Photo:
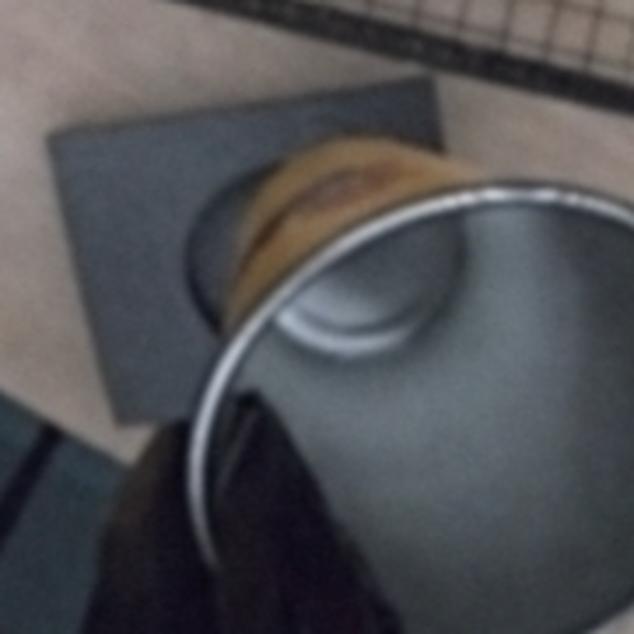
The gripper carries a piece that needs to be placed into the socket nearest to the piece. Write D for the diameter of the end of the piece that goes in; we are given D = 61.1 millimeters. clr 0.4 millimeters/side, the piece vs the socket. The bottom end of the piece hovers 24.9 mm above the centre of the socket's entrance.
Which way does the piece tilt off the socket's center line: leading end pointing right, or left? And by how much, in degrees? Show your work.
Leading end at [358, 253]
50 mm back along its center line: [400, 323]
If it were straight, that would be at [364, 329]
The difference has a component of 36.0 px right
At about 5.03 px/mm, that's 36.0 / 5.03 = 7.2 mm
Its tail end leans asin(7.2 / 50) = 8° that way, so its leading end points left
=> 8° left

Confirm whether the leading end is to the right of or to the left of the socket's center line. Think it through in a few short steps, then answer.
Leading end at [358, 253], socket at [295, 269]
Gap along the axis ≈ 24.9 mm
Pushed straight in, it lands at [356, 225]
Its miss has a component of 59.3 px right
Scale that way ≈ 3.65 px/mm
Offset = 59.3 / 3.65 = 16.2 mm
=> Right

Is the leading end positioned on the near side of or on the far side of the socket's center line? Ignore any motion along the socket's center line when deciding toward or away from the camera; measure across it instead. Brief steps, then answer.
Leading end at [358, 253], socket at [295, 269]
Gap along the axis ≈ 24.9 mm
Pushed straight in, it lands at [356, 225]
Its miss has a component of 45.7 px to the near side
Scale that way ≈ 3.45 px/mm
Offset = 45.7 / 3.45 = 13.2 mm
=> Near side

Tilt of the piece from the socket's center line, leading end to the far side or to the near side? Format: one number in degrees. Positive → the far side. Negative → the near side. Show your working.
Leading end at [358, 253]
50 mm back along its center line: [400, 323]
If it were straight, that would be at [364, 329]
The difference has a component of 5.6 px to the near side
At about 4.59 px/mm, that's 5.6 / 4.59 = 1.2 mm
Its tail end leans asin(1.2 / 50) = 1° that way, so its leading end points to the far side
=> 1

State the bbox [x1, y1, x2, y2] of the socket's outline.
[184, 161, 406, 369]

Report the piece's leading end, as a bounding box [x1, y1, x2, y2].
[241, 139, 470, 359]

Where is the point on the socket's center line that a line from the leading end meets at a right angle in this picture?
[291, 301]
